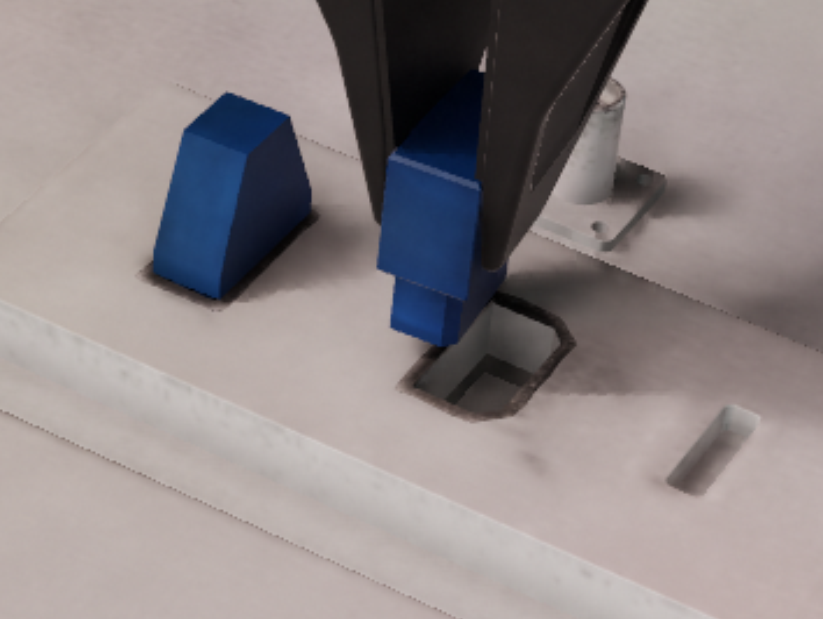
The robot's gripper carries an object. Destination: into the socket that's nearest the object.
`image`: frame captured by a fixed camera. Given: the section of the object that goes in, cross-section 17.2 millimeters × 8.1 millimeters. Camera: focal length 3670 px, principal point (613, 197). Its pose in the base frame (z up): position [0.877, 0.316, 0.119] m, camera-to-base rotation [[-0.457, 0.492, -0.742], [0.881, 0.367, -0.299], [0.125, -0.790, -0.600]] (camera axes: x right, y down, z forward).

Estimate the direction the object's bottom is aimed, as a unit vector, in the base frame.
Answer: [-0.01, 0.00, -1.00]
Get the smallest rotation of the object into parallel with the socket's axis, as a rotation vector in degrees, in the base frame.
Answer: [0, -1, 0]
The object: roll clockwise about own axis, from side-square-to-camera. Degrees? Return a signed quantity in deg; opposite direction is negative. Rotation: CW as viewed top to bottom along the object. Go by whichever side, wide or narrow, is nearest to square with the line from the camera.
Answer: +20
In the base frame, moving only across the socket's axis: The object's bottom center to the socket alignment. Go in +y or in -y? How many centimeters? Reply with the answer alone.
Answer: 0.75 cm +y
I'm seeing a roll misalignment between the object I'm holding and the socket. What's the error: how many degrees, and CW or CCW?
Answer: 5° CCW
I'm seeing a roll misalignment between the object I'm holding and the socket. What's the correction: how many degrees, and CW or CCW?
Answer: 5° CW
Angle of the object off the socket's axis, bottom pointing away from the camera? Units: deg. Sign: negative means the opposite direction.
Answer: 0
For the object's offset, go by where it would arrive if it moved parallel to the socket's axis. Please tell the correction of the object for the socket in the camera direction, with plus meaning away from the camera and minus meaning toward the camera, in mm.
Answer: -5.2 mm
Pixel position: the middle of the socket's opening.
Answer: (492, 358)
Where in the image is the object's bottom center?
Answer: (450, 299)
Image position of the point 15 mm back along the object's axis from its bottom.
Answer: (462, 199)
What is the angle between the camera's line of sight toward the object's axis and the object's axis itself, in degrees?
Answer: 51
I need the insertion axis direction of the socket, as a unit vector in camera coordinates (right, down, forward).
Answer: [-0.13, 0.79, 0.60]
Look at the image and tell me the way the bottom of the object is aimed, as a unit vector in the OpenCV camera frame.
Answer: [-0.12, 0.79, 0.61]
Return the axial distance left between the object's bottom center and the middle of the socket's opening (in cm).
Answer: 0.40
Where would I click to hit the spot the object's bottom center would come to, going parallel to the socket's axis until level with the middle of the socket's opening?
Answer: (447, 324)
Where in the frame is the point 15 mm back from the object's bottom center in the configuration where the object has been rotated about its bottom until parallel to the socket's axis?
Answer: (463, 198)
